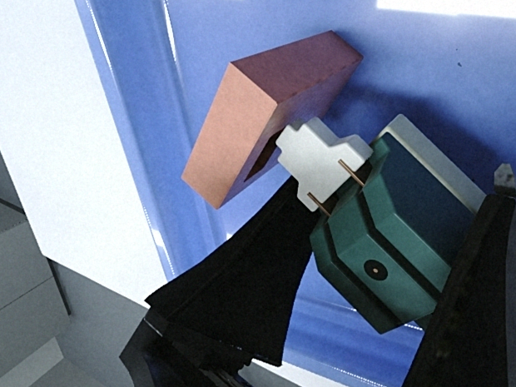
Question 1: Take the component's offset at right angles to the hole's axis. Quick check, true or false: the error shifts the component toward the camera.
True
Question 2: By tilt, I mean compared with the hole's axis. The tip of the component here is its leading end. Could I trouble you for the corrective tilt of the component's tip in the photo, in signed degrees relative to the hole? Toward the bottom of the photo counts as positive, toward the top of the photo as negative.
+4°
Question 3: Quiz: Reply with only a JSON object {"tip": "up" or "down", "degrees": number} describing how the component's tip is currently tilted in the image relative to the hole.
{"tip": "up", "degrees": 4}
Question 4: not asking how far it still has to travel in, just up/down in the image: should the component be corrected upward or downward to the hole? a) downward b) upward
a
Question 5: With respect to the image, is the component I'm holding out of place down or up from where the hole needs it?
up
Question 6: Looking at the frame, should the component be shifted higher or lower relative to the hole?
Lower
